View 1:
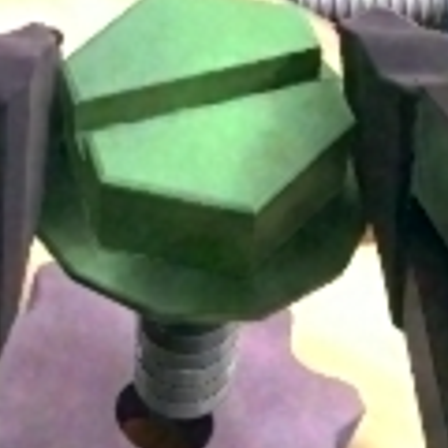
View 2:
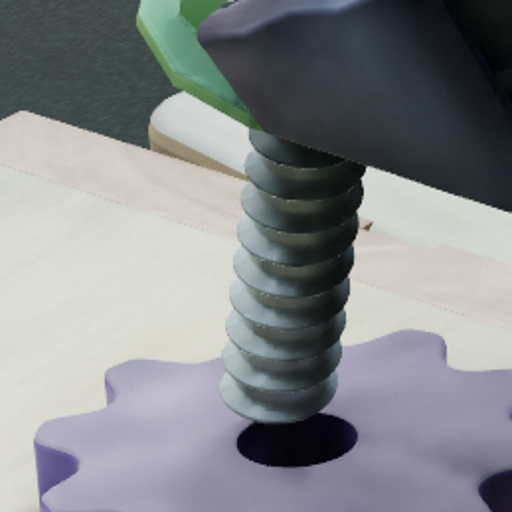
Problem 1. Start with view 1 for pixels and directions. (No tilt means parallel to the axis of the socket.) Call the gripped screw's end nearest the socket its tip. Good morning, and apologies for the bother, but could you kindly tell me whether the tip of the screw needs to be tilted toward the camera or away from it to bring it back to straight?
Toward

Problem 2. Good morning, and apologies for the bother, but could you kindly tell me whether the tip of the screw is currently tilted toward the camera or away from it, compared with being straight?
Away

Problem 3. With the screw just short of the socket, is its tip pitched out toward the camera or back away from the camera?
Back away from the camera

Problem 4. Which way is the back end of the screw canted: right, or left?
It's canted left.

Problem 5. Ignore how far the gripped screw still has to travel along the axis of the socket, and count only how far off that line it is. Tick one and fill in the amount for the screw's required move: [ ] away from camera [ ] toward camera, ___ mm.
Toward camera, 2.5 mm
